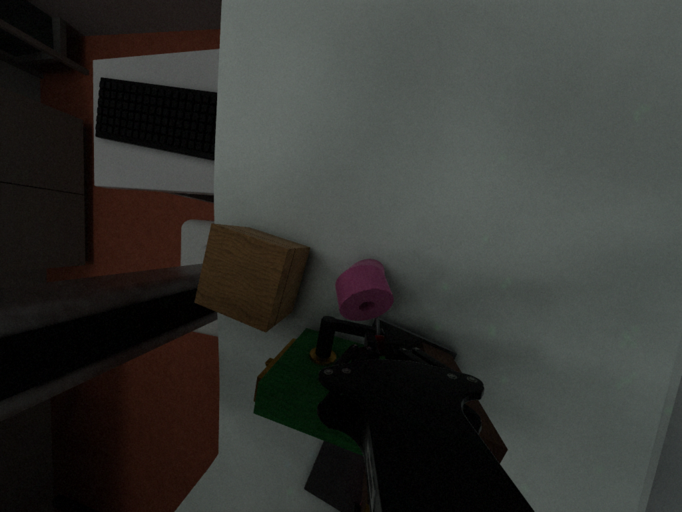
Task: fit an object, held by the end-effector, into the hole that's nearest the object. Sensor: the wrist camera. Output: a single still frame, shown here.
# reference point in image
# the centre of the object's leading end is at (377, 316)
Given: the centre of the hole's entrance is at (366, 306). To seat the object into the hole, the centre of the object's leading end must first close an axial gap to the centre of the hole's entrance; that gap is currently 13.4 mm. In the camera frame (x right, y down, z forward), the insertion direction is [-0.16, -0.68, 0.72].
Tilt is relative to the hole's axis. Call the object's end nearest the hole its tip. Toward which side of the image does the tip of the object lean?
Right
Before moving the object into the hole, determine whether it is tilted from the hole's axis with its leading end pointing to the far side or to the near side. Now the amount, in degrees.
Near side, 13 degrees
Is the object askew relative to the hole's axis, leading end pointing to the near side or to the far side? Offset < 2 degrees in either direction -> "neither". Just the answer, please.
Near side
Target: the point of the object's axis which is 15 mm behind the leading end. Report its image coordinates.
(377, 333)
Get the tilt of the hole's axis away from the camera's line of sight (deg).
59 degrees
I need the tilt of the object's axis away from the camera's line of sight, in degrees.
76 degrees
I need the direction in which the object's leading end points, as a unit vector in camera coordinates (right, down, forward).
[0.05, -0.86, 0.50]
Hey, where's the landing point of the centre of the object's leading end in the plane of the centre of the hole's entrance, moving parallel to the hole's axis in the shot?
(373, 304)
